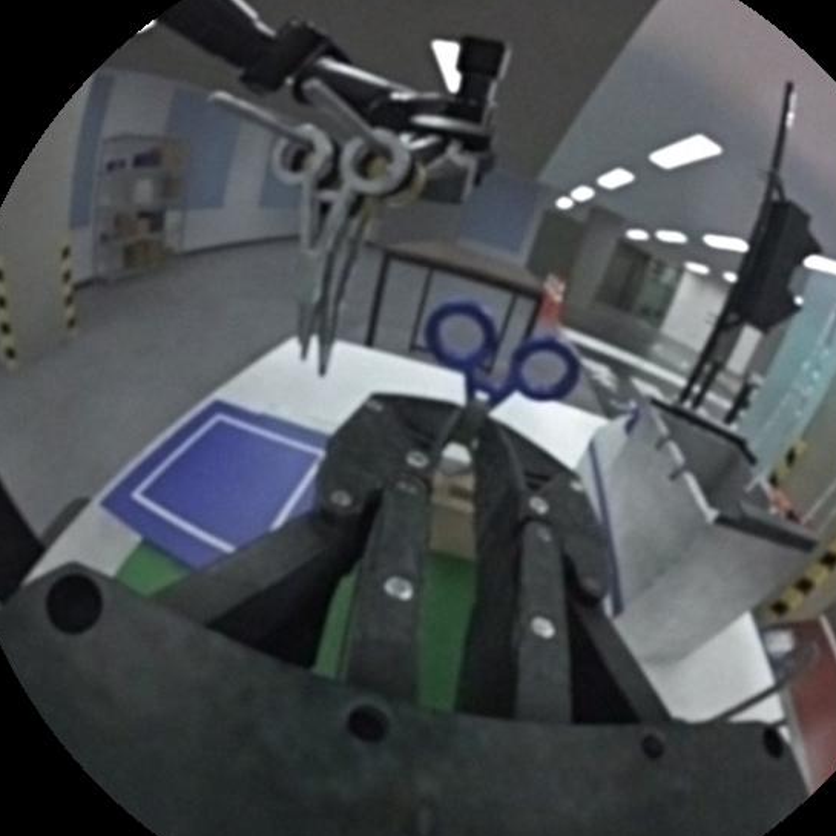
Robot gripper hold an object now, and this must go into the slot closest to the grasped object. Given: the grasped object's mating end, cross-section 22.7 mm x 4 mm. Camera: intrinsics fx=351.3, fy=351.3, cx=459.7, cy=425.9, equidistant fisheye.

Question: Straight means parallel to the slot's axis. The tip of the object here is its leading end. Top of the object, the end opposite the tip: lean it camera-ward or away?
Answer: Away

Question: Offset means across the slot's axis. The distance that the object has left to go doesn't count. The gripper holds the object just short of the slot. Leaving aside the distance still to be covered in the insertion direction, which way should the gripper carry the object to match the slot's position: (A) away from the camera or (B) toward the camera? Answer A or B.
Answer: B

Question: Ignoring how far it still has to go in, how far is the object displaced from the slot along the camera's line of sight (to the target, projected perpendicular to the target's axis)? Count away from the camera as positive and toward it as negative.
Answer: +4.4 mm

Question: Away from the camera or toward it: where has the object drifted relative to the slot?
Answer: Away from it

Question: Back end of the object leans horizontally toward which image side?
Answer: Right

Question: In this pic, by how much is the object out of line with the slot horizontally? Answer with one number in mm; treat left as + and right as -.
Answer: +18.0 mm
